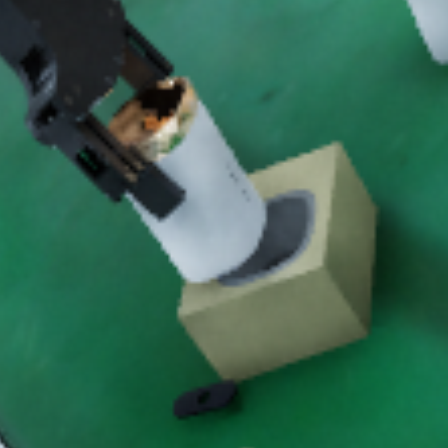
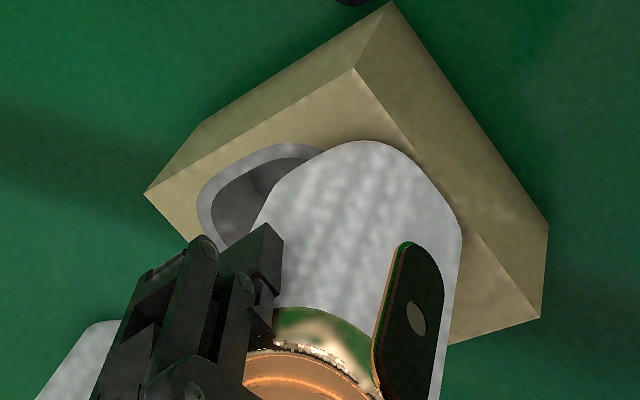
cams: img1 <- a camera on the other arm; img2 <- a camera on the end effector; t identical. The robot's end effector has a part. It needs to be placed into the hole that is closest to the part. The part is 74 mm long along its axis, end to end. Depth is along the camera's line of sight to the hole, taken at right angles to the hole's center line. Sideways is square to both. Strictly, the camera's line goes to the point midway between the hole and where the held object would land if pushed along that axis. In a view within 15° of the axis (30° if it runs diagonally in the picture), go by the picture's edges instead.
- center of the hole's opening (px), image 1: x=265, y=236
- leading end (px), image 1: x=226, y=242
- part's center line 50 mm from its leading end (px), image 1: x=170, y=158
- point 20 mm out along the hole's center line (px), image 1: x=244, y=203
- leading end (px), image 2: x=364, y=220
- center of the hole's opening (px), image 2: x=298, y=235
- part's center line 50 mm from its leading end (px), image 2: x=321, y=352
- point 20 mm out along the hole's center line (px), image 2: x=275, y=279
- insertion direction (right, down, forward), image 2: [0.29, -0.58, 0.76]
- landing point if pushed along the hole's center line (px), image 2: x=365, y=216
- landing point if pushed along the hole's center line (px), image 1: x=228, y=245
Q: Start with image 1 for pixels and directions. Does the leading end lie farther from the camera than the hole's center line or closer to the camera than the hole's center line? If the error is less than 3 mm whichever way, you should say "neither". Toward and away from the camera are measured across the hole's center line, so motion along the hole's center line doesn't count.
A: farther
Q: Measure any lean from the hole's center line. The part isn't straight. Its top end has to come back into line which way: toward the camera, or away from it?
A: toward
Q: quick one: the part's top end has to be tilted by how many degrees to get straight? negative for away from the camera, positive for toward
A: +2°
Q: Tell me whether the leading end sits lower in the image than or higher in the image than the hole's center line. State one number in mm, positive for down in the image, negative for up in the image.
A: 18
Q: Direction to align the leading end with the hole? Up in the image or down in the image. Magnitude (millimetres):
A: up, 18 mm
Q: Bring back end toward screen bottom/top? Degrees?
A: Toward screen top, 2°
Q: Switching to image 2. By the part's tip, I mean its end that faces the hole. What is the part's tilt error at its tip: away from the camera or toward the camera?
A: The tip is off by 2° away from the camera.
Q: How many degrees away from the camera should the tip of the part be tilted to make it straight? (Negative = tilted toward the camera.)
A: -2°
